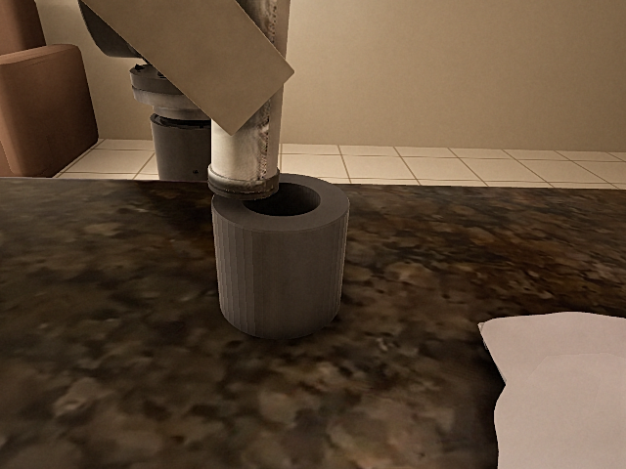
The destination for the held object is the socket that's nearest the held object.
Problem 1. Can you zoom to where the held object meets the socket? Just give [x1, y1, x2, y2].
[70, 0, 370, 300]
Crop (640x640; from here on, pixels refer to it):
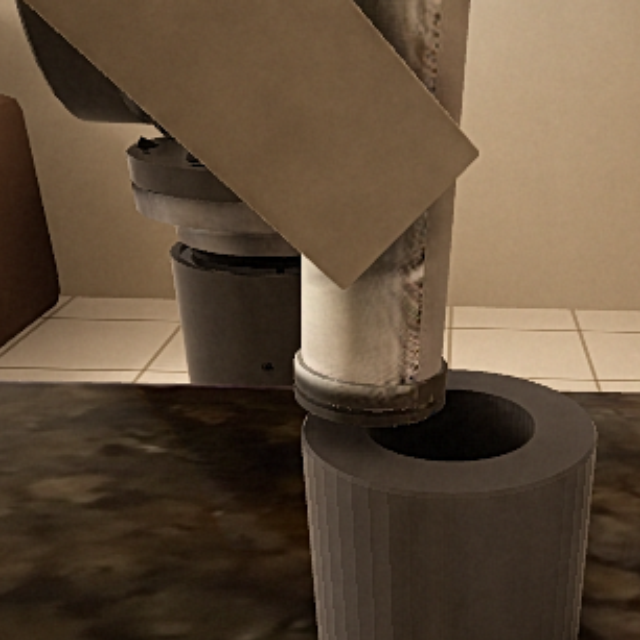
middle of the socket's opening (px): (451, 422)
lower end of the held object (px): (371, 398)
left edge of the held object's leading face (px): (294, 393)
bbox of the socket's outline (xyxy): [364, 389, 535, 461]
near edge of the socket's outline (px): (455, 461)
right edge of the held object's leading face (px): (445, 403)
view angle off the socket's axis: 65 degrees
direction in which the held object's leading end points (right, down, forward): [-0.11, 0.87, 0.47]
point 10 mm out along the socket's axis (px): (451, 352)
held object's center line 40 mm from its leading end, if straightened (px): (357, 73)
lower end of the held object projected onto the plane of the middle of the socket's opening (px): (372, 414)
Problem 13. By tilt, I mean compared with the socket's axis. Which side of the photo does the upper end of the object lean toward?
The right.
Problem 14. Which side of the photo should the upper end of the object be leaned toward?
The left.
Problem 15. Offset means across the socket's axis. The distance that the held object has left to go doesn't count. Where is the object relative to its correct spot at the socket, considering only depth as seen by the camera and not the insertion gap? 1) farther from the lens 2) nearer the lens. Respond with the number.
1
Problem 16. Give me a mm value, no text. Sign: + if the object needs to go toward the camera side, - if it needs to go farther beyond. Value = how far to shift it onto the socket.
2.7
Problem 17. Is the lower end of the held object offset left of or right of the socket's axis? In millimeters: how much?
left, 10.7 mm
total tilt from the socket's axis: 4 degrees
